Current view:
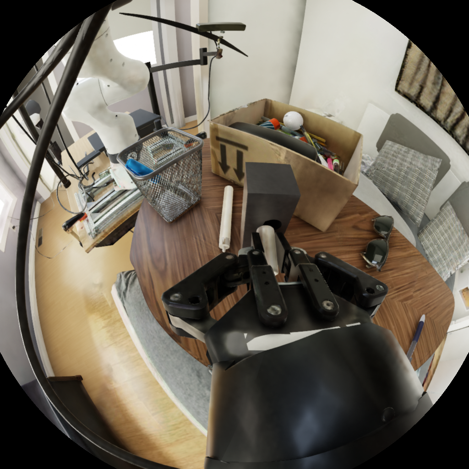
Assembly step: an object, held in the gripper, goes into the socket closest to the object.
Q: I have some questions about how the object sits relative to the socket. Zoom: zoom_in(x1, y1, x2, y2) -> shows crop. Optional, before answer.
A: zoom_in(210, 180, 310, 280)
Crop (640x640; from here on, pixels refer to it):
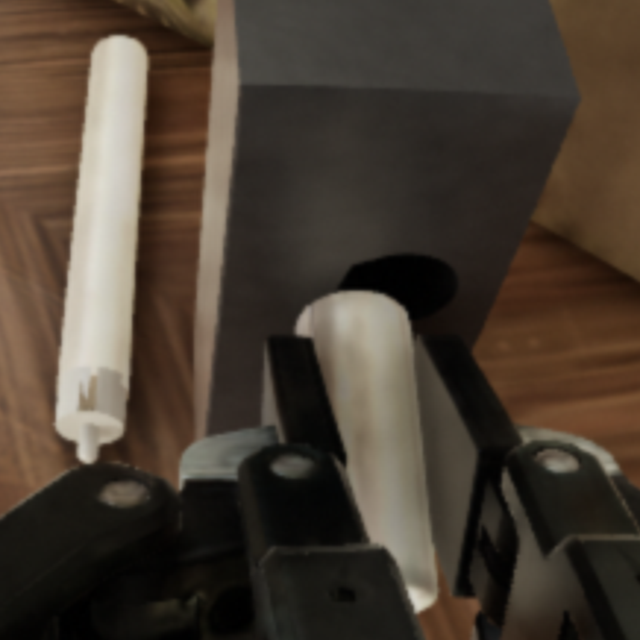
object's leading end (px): [349, 317]
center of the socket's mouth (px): [396, 289]
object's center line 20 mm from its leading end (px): [360, 435]
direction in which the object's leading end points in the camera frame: [0.00, -0.86, 0.51]
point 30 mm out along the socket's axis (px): [419, 470]
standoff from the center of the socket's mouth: 0.9 mm
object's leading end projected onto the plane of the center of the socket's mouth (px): [349, 312]
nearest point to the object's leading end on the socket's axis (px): [397, 294]
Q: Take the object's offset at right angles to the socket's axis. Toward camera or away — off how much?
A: 4.8 mm away from the camera.
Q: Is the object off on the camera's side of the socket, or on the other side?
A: the other side
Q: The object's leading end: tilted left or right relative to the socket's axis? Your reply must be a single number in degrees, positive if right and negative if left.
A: 0
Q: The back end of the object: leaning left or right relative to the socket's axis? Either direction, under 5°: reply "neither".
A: neither
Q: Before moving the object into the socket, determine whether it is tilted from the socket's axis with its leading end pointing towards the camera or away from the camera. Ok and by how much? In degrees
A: 1° towards
